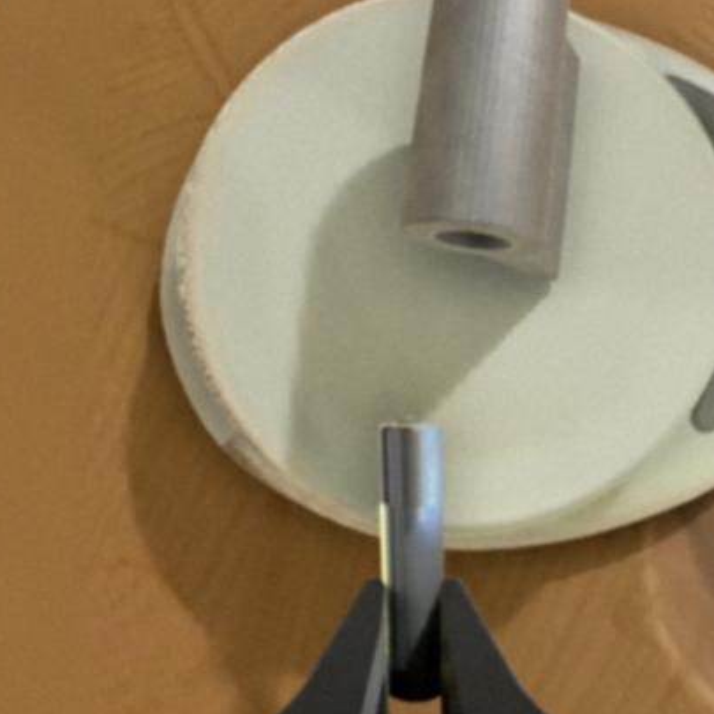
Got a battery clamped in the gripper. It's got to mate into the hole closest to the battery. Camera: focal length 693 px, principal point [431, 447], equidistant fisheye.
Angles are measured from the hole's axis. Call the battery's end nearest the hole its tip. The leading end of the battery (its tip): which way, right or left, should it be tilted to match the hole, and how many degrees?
Right, 7.8°

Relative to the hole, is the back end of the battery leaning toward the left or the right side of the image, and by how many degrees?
Toward the right side, 7.8 degrees

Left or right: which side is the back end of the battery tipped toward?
Right

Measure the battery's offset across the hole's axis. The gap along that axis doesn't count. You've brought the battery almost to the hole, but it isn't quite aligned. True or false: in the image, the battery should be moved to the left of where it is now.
False

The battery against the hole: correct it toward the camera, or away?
toward the camera

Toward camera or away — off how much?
6.0 mm away from the camera.

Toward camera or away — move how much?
6.0 mm toward the camera.
